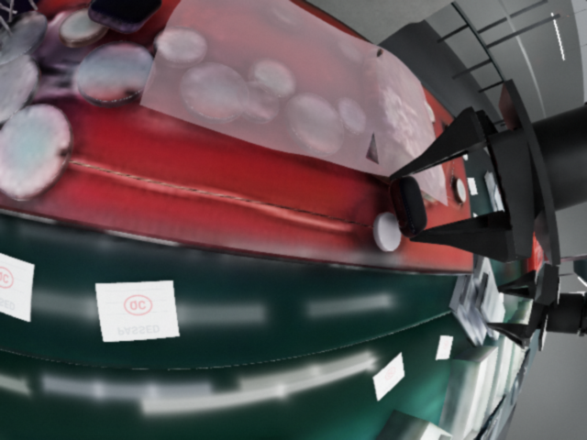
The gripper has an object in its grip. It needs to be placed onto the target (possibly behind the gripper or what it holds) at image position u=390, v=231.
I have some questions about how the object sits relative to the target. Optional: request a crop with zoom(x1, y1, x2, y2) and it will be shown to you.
zoom(350, 160, 470, 280)
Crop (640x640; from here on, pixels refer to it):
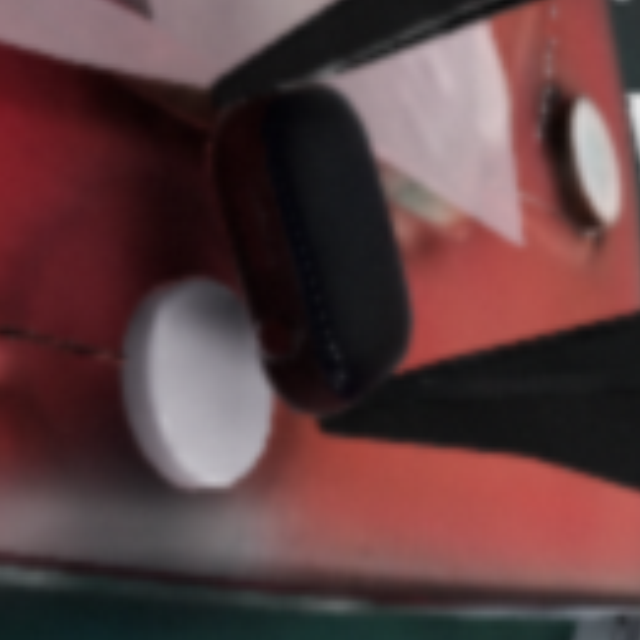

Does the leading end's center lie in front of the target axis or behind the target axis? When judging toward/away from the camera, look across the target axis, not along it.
Behind

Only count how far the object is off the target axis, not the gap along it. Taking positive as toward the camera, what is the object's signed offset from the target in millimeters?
-6.2 mm

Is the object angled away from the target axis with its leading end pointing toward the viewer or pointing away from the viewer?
Toward

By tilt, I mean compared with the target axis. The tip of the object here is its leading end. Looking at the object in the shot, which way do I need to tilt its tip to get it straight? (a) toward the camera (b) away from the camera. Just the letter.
b

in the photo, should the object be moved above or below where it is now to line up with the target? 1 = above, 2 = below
2

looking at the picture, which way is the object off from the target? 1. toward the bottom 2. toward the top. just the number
2
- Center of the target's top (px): (216, 379)
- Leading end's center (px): (280, 252)
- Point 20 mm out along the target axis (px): (333, 360)
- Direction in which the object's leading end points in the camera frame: [-0.63, 0.18, 0.76]
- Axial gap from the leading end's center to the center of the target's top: 0.0108 m
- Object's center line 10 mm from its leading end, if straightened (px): (338, 238)
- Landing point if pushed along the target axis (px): (220, 266)
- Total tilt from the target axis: 7.4°
